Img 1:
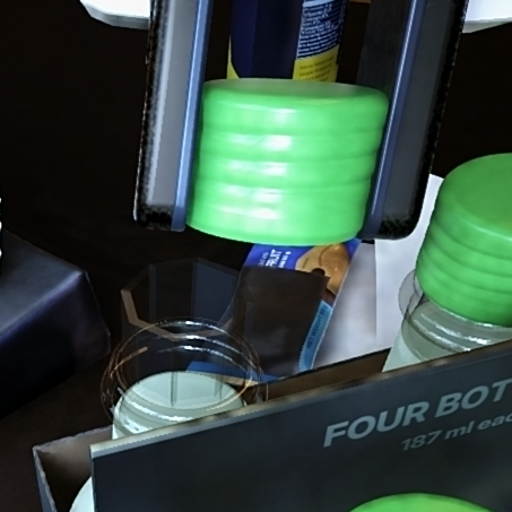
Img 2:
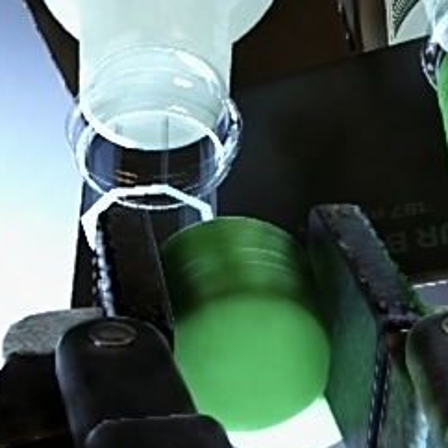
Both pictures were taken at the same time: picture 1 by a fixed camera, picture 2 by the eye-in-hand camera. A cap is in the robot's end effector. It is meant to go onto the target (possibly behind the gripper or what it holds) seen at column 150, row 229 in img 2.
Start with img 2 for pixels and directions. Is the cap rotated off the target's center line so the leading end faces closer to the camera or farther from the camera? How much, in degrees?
Farther, 20°
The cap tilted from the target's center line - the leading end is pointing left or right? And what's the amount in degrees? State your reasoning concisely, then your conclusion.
Leading end at (224, 290)
10 mm back along its center line: (235, 330)
If it were straight, that would be at (226, 349)
The difference has a component of 8.3 px right
At about 7.39 px/mm, that's 8.3 / 7.39 = 1.1 mm
Its tail end leans asin(1.1 / 10) = 6° that way, so its leading end points left
Answer: Left, 6°
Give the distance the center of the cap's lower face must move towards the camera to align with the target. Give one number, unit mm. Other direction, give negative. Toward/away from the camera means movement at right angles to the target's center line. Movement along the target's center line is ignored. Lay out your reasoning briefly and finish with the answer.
Img 2: leading end at (224, 290), target at (150, 229)
Img 1: leading end at (267, 222), target at (186, 296)
Let g be the gap along the axis, d the offset away from img 2's camera, and s the offset to the right in img 2
s ≈ 10.8 mm
In img 2 it looks 8.5 mm out along the axis: 0.77 g + 0.63 d - 0.02 s = 8.5
In img 1 it looks 10.6 mm out along the axis: 0.77 g - 0.63 d + 0.06 s = 10.6
Solving: g = 12.1 mm, d = -1.0 mm
Answer: -1.0
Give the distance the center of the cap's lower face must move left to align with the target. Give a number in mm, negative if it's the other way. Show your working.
Leading end at (224, 290), target at (150, 229)
Gap along the axis ≈ 12.0 mm
Pushed straight on, it lands at (223, 225)
Its miss has a component of 73.1 px right
Scale that way ≈ 6.74 px/mm
Offset = 73.1 / 6.74 = 10.8 mm
Answer: 10.8
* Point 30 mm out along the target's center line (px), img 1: (195, 110)
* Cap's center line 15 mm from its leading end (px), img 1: (287, 108)
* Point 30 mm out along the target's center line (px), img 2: (146, 402)
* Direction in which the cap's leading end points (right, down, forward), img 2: [-0.05, -0.52, 0.85]
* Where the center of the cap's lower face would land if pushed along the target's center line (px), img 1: (258, 289)
